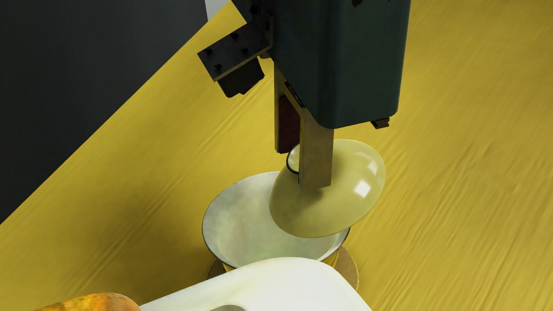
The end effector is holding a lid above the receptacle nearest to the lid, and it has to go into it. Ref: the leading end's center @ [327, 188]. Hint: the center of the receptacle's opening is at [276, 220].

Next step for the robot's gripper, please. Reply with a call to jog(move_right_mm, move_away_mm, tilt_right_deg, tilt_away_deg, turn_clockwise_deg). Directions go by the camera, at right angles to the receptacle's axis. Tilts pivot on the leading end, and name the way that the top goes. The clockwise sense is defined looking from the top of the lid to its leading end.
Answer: jog(-32.1, -9.2, 18, 5, 0)
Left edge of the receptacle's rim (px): [204, 227]
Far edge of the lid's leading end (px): [319, 145]
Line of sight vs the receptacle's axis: 47.2°
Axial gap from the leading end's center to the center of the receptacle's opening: 12.8 mm
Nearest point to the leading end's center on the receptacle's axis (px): [274, 204]
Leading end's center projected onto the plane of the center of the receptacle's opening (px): [328, 204]
